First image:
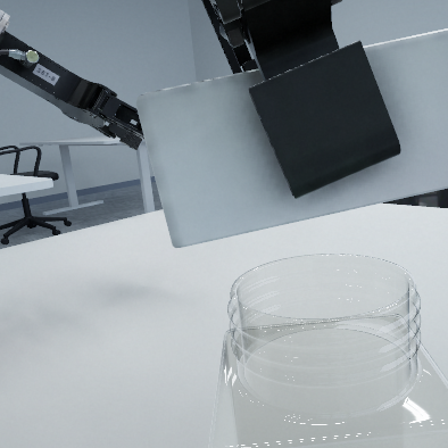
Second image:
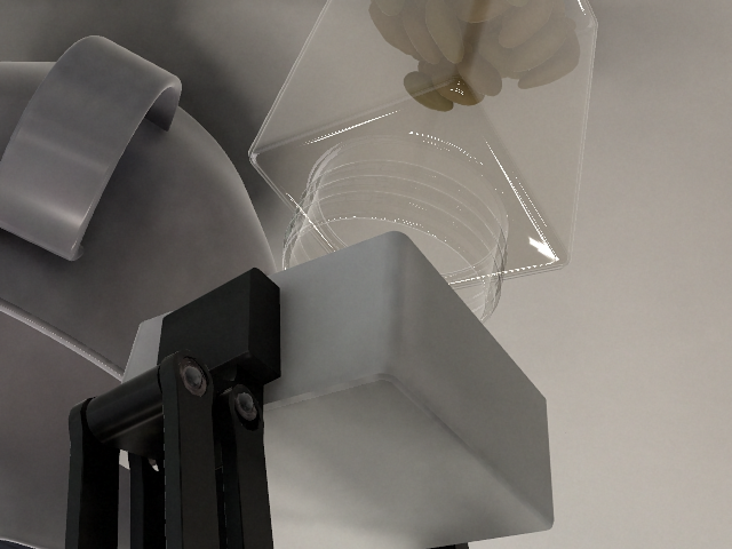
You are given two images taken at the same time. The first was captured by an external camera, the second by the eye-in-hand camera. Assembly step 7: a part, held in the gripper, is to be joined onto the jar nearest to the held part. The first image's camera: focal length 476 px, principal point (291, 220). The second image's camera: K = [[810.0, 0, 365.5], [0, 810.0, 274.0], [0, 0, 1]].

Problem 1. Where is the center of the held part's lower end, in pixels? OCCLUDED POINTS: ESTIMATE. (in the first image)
(316, 197)
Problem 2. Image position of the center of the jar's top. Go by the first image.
(321, 281)
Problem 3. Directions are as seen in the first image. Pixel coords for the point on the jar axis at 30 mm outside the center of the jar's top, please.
(314, 160)
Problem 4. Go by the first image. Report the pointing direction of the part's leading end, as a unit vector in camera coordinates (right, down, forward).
[0.21, 0.97, 0.15]
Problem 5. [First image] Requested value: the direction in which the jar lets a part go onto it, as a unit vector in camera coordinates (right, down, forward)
[0.07, 0.97, 0.23]
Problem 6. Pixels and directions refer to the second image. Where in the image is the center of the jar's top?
(384, 290)
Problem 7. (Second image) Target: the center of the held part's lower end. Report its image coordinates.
(348, 364)
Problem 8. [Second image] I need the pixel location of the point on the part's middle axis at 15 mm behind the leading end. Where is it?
(340, 435)
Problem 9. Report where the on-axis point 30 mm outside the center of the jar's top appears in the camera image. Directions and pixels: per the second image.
(347, 413)
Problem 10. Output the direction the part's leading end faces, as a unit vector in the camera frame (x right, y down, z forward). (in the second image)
[0.08, -0.77, 0.63]
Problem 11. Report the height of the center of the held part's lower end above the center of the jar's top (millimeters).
22 mm
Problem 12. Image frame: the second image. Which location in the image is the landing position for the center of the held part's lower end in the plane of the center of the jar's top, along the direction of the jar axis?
(376, 277)
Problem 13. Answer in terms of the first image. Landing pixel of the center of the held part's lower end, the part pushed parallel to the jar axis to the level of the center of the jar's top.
(321, 287)
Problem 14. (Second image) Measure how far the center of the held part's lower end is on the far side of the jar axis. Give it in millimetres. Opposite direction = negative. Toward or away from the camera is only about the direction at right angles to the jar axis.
-4
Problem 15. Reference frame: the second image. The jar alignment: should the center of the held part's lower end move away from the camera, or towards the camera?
Away
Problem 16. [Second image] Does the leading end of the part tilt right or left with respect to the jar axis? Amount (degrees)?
Left, 9 degrees
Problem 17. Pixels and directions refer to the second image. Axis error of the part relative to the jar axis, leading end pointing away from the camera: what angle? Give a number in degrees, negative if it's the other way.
2
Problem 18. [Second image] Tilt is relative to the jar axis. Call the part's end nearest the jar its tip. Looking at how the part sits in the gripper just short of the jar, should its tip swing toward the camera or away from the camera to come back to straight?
Its tip should swing 2° toward the camera.
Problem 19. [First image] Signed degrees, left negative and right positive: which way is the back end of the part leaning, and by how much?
-9°
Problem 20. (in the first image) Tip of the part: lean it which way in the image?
Left
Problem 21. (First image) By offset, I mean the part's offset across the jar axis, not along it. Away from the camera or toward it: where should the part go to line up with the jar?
Away from it
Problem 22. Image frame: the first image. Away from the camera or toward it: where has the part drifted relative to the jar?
Toward it
